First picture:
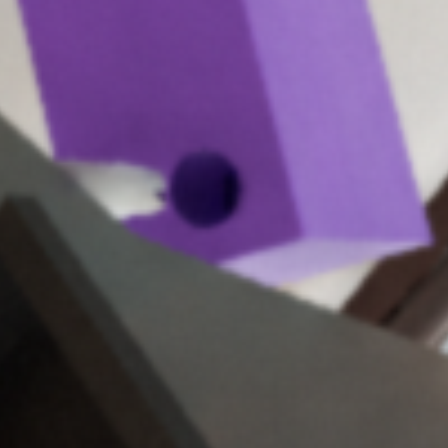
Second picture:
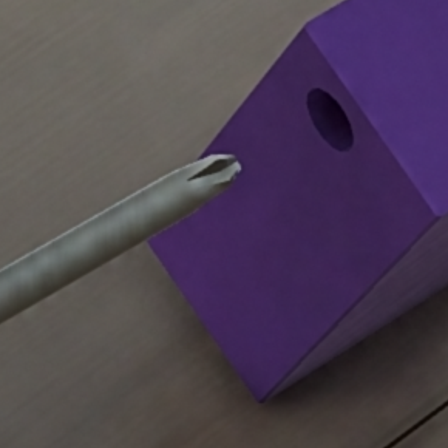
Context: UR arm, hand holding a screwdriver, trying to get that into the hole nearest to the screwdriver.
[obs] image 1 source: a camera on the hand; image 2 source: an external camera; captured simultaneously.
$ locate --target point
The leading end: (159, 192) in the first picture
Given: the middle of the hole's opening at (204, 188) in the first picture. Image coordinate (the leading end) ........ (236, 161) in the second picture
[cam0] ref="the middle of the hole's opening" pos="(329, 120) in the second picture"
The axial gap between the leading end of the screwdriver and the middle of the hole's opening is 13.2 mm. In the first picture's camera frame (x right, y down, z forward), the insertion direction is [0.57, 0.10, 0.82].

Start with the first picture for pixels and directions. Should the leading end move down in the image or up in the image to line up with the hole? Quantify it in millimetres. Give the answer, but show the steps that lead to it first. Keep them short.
Leading end at (159, 192), hole at (204, 188)
Gap along the axis ≈ 13.2 mm
Pushed straight in, it lands at (217, 195)
Its miss has a component of 6.3 px down in the image
Scale that way ≈ 9.52 px/mm
Offset = 6.3 / 9.52 = 0.7 mm
Answer: up, 0.7 mm

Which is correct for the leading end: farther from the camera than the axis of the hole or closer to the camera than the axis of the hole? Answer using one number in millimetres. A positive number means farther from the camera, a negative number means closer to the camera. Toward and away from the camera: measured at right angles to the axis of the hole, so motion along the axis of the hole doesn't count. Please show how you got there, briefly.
The first picture: leading end at (159, 192), hole at (204, 188)
The second picture: leading end at (236, 161), hole at (329, 120)
Let g be the gap along the axis, d the offset away from the first picture's camera, and s the offset downward in the first picture
s ≈ 0.7 mm
In the first picture it looks 4.5 mm out along the axis: 0.45 g + 0.89 d = 4.5
In the second picture it looks 11.4 mm out along the axis: 0.89 g + 0.08 d - 0.45 s = 11.4
Solving: g = 13.3 mm, d = -1.7 mm
Answer: -1.7

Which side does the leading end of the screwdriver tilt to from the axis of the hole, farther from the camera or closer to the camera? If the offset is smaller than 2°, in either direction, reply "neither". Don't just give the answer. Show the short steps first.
If it were straight, the screwdriver would be seen about 28° from end-on
It's seen about 27° from end-on
Its tail end leans 28 - 27 = 1° closer to the camera, so its leading end points farther from the camera
Answer: neither

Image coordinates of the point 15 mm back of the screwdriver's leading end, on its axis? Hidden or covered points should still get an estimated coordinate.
(88, 188)

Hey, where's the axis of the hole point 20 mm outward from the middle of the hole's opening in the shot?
(113, 182)

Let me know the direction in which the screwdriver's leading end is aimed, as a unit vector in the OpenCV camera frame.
[0.55, 0.10, 0.83]

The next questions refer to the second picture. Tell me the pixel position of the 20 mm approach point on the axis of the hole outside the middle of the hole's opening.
(193, 202)

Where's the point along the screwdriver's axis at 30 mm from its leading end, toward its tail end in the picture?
(22, 284)

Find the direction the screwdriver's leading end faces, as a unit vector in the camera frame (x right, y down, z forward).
[0.76, -0.44, 0.48]

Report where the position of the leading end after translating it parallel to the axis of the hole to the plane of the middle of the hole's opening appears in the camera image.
(326, 107)

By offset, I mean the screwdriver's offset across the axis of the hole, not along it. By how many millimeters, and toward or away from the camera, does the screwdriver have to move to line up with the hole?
0.9 mm away from the camera.

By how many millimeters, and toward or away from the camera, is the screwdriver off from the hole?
0.9 mm toward the camera.
